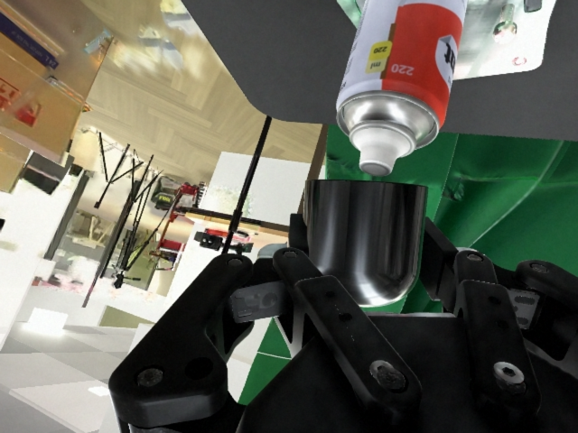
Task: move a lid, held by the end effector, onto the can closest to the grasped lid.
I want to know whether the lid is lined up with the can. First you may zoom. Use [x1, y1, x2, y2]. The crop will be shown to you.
[220, 70, 440, 290]
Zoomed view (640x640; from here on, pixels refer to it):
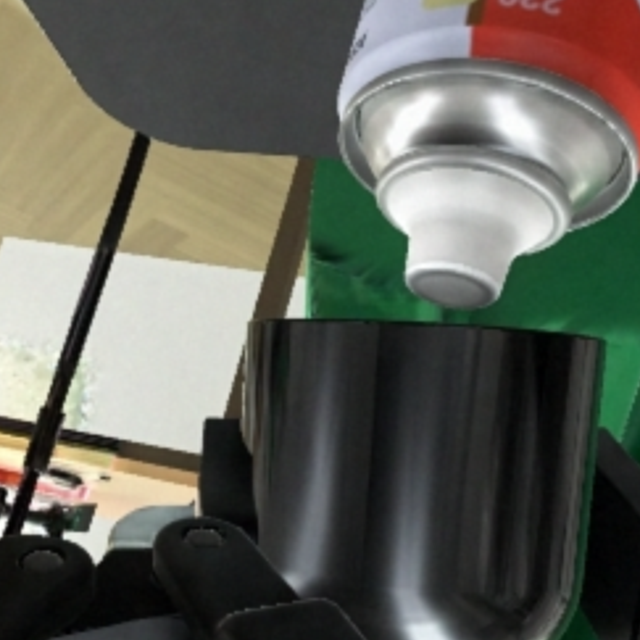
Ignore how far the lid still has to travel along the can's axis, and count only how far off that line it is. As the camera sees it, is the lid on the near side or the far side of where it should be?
the near side
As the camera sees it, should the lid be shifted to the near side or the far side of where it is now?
the far side
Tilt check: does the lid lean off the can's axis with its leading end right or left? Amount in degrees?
Left, 9°
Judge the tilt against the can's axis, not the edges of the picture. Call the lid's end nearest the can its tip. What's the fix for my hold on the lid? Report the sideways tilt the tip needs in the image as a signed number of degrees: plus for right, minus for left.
9°
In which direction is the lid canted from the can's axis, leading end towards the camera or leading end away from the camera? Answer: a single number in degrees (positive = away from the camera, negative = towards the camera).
-19
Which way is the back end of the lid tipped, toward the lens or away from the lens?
Away from the lens
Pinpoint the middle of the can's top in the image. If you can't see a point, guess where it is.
(450, 290)
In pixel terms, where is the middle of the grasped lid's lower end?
(420, 332)
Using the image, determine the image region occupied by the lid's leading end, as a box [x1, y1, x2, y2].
[246, 317, 606, 344]
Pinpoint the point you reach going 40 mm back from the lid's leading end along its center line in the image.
(401, 590)
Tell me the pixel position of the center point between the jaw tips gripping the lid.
(392, 465)
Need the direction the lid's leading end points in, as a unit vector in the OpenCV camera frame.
[0.06, -1.00, -0.05]
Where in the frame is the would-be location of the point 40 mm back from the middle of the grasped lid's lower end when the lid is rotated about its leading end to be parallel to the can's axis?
(359, 584)
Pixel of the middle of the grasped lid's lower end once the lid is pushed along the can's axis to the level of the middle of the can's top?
(437, 262)
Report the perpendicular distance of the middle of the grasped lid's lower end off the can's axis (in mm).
9.6 mm
